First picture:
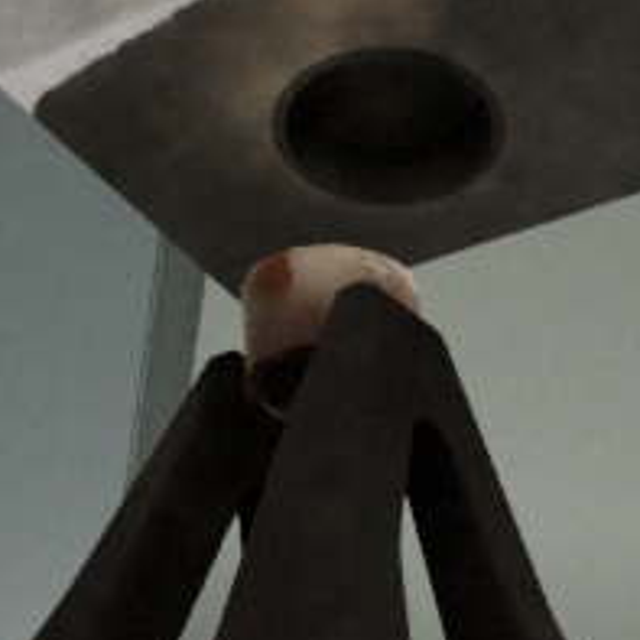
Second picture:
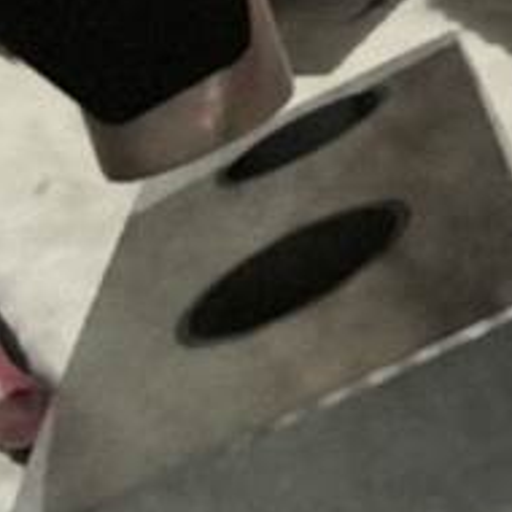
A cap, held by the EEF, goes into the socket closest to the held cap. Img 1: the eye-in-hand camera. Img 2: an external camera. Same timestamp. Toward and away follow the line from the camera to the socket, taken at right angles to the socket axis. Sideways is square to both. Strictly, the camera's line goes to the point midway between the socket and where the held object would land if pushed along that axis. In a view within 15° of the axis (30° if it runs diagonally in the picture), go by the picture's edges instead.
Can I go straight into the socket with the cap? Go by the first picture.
No. Tilt the cap's tail end 4° to the near side, pivoting on its leading end. Move the cap 7.2 mm right and 4.2 mm to the near side. Then slide it straight in.
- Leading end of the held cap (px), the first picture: (330, 290)
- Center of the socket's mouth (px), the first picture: (389, 132)
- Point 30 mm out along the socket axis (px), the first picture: (399, 355)
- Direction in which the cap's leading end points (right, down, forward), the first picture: [-0.04, -0.90, 0.43]
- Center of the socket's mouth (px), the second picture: (290, 270)
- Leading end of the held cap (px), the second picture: (201, 134)
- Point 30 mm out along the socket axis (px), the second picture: (152, 15)
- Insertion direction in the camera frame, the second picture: [0.40, 0.85, 0.35]
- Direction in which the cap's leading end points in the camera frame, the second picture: [0.33, 0.87, 0.37]
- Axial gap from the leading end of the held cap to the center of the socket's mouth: 18.7 mm
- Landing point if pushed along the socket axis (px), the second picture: (292, 299)
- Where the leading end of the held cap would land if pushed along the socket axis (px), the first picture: (328, 158)
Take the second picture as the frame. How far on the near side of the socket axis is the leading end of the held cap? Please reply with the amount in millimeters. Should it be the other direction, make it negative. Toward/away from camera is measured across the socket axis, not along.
8.2
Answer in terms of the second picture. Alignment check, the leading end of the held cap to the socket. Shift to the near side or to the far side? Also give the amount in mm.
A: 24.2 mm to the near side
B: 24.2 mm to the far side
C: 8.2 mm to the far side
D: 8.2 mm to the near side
C
